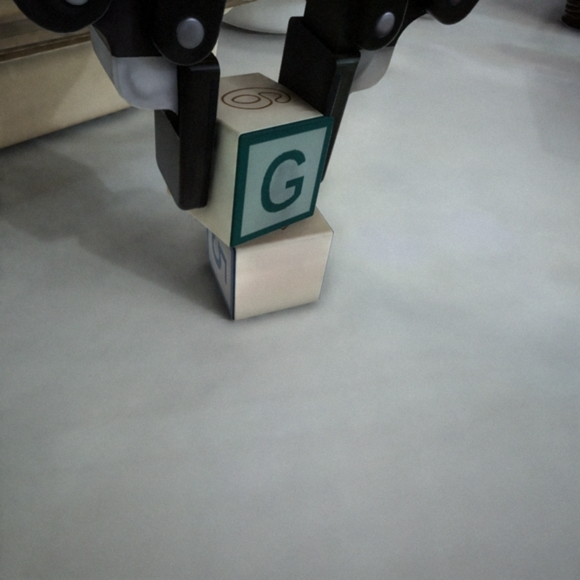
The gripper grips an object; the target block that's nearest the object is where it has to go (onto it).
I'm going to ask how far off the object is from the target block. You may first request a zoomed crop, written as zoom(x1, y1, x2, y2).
zoom(50, 0, 370, 320)
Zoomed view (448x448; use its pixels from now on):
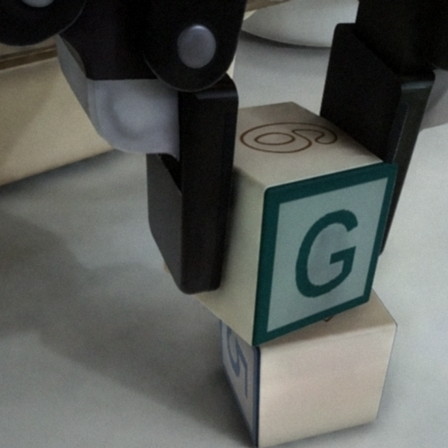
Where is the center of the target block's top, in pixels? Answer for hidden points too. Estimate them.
(305, 291)
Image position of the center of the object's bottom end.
(267, 287)
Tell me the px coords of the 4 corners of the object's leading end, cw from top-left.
(161, 271), (278, 237), (370, 303), (252, 350)
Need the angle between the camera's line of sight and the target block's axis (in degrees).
53°
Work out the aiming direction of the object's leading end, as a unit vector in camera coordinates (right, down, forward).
[-0.15, 0.73, 0.66]
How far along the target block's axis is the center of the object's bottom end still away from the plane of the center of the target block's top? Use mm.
3 mm
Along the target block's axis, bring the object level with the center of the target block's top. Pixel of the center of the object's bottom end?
(266, 299)
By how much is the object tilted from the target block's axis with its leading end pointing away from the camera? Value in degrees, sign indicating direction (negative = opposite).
-4
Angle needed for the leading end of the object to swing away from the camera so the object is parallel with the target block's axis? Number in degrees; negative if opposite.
4
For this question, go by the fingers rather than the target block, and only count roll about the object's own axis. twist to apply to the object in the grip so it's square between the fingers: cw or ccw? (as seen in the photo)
cw
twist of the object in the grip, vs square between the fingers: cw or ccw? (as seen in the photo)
ccw
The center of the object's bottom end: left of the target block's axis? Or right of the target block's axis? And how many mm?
left, 8 mm
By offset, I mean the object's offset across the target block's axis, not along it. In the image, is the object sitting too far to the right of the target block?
No
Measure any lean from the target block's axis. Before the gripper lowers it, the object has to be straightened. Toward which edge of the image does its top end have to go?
Left
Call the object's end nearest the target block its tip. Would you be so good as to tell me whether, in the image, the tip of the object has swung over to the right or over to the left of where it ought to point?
It has swung 3° over to the left.
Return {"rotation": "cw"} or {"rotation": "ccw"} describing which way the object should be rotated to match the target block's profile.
{"rotation": "cw"}
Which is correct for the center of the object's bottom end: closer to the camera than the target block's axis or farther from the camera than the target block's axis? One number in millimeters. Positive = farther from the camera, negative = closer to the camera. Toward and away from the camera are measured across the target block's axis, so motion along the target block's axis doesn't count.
-4
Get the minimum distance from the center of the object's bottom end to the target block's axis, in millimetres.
9 mm
